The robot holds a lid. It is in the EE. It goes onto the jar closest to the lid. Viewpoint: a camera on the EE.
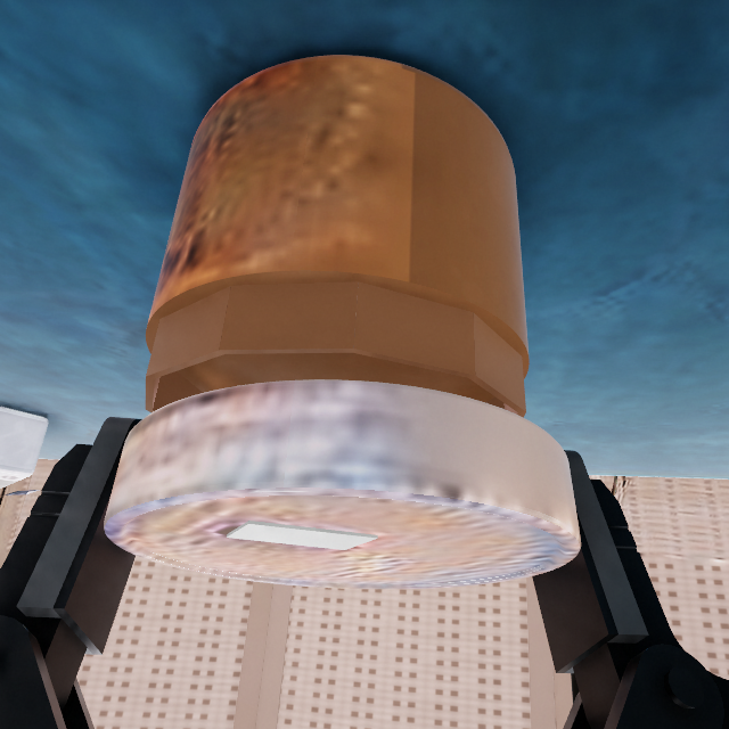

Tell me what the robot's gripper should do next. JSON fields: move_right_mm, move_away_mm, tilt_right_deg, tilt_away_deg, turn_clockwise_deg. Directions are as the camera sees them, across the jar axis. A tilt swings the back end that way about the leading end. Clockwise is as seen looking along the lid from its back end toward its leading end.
{"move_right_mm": -3.3, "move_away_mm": -0.6, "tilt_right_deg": -1, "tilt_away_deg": 8, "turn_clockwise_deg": 0}

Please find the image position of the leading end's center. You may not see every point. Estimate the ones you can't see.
[347, 480]

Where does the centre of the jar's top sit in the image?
[335, 426]

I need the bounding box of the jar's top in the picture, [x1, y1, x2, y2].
[144, 347, 521, 466]

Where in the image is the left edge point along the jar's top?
[149, 413]

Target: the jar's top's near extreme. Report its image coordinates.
[337, 347]

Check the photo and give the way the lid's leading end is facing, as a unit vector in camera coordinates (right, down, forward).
[0.03, -0.86, 0.52]

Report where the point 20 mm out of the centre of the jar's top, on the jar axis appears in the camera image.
[327, 525]

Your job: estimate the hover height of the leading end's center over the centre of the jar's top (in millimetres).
10.9 mm

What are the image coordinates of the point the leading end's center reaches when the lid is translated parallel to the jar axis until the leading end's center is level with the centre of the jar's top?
[351, 428]
